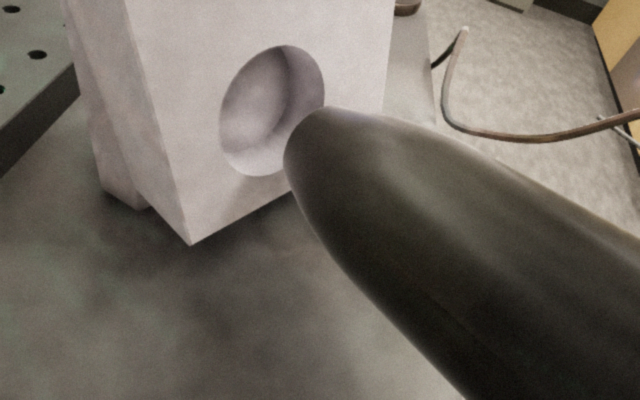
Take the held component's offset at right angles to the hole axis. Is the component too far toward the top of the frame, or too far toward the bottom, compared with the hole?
Too far toward the bottom
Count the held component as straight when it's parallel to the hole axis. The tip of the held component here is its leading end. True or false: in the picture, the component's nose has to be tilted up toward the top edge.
False
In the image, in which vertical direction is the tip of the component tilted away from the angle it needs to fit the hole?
Up
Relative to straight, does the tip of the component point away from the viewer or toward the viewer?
away
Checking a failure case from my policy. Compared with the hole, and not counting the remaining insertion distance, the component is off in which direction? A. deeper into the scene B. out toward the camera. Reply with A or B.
A
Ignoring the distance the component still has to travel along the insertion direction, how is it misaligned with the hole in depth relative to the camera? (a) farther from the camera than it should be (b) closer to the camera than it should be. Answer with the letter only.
a
